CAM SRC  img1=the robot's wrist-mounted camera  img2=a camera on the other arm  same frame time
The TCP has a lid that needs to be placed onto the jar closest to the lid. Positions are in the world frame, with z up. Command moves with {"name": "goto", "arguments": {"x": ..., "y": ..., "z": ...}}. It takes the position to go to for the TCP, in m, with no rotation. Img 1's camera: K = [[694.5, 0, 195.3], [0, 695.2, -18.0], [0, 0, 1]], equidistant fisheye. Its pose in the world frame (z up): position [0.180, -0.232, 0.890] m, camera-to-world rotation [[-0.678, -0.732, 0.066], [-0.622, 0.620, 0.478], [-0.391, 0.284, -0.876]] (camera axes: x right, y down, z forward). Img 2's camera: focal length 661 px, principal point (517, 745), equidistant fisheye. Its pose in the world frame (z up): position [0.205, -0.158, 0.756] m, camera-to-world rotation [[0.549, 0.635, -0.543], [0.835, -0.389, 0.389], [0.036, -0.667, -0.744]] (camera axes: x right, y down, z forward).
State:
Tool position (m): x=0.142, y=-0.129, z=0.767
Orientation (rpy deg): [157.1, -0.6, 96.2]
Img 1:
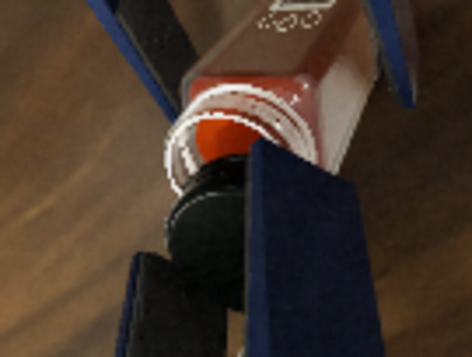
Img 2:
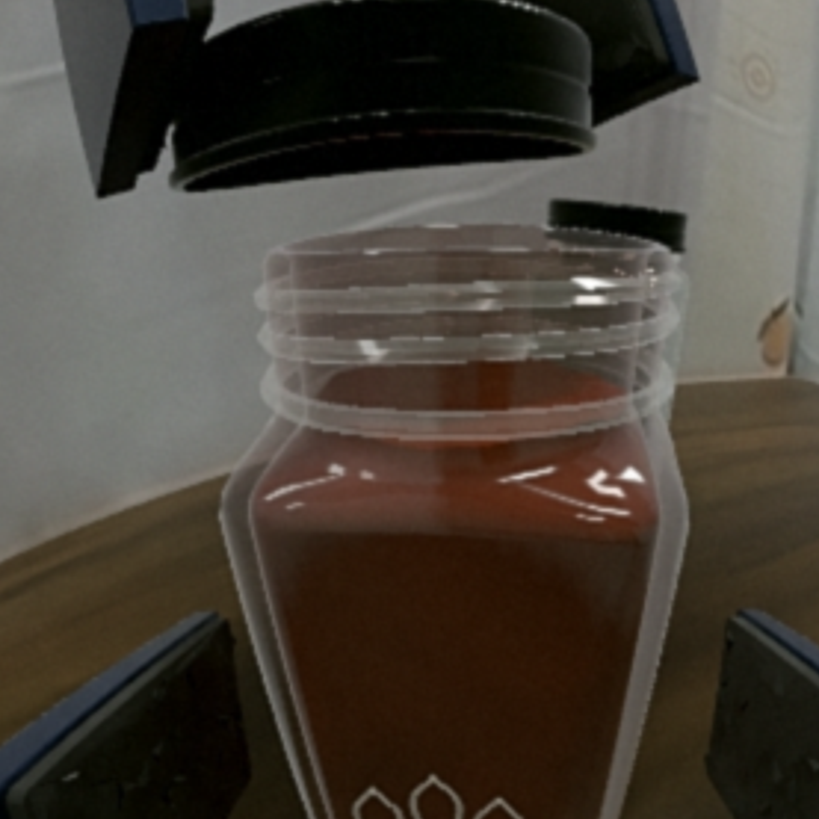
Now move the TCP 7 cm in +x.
{"name": "goto", "arguments": {"x": 0.212, "y": -0.129, "z": 0.767}}

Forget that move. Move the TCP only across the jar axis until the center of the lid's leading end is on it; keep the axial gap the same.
{"name": "goto", "arguments": {"x": 0.155, "y": -0.126, "z": 0.767}}

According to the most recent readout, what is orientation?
[157.1, -0.6, 96.2]
